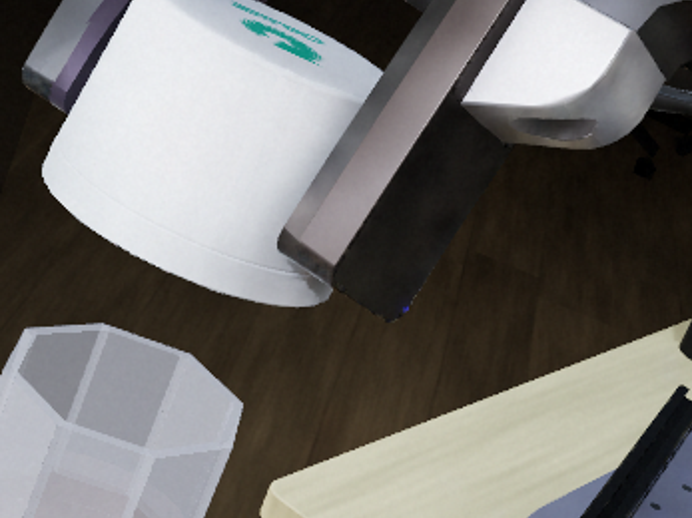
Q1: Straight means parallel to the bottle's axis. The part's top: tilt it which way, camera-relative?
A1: Toward the camera.

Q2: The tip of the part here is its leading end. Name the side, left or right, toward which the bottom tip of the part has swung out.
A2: left
